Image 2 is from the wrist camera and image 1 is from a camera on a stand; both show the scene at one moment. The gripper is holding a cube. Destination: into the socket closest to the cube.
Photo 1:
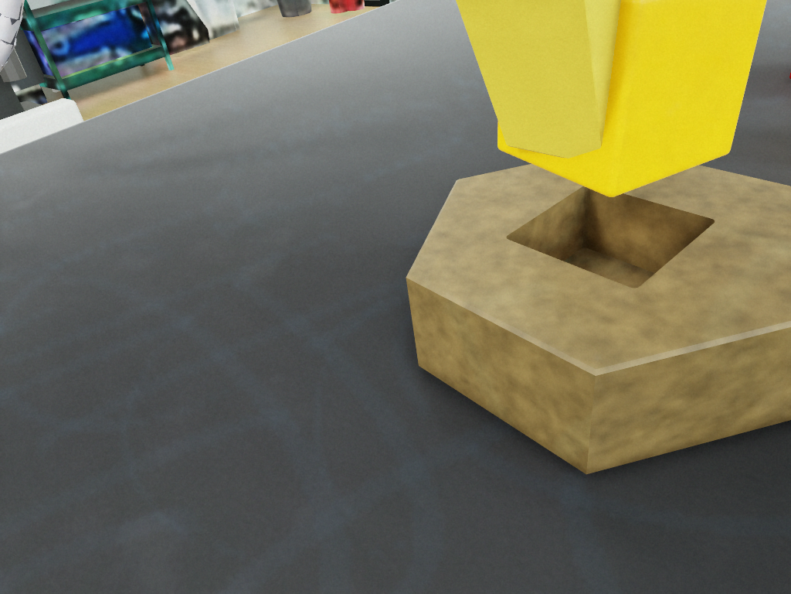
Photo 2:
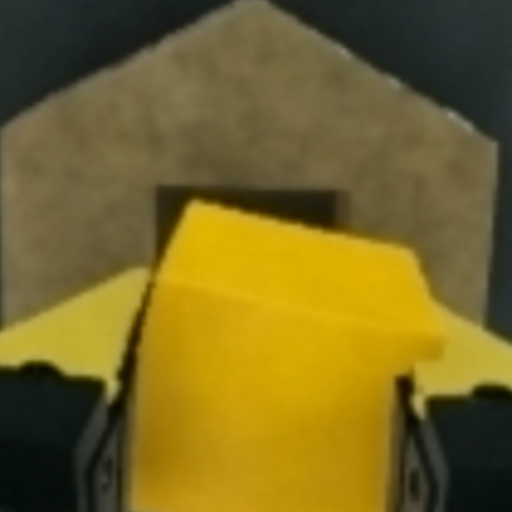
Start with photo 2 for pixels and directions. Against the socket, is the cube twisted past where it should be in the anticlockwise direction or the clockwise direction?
clockwise
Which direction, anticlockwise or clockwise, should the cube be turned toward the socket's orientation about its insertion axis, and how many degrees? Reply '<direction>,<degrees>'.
anticlockwise,11.5
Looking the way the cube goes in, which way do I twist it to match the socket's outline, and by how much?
Counterclockwise, 11.5°
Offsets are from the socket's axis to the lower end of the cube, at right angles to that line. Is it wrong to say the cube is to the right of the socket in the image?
No
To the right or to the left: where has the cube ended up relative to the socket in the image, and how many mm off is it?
To the right, 4 mm
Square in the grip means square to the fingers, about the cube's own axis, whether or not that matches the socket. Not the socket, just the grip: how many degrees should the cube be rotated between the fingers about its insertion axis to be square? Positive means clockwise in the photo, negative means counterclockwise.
-11.4°
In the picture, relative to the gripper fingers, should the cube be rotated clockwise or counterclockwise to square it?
It should be rotated counterclockwise.
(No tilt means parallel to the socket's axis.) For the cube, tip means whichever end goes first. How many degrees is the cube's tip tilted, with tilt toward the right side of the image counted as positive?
3.7°
